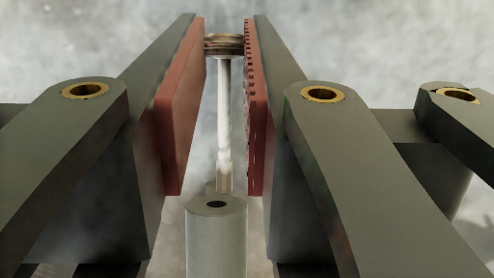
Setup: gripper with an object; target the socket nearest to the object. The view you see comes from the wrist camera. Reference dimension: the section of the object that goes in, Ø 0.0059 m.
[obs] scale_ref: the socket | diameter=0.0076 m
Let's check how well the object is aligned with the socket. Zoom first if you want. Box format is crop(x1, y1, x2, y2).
crop(160, 110, 290, 240)
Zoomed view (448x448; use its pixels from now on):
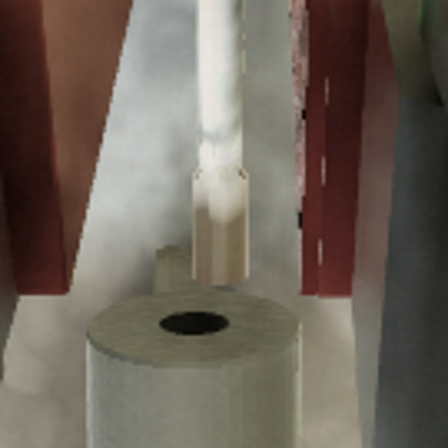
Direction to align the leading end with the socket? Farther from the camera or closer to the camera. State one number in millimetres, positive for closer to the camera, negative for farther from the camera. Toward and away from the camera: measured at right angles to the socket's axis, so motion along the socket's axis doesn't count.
-2
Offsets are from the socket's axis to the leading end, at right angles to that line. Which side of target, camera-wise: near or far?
Near.
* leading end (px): (220, 276)
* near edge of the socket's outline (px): (194, 335)
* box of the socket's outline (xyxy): [159, 311, 230, 335]
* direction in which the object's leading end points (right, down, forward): [-0.01, 0.99, 0.17]
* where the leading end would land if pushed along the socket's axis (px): (220, 329)
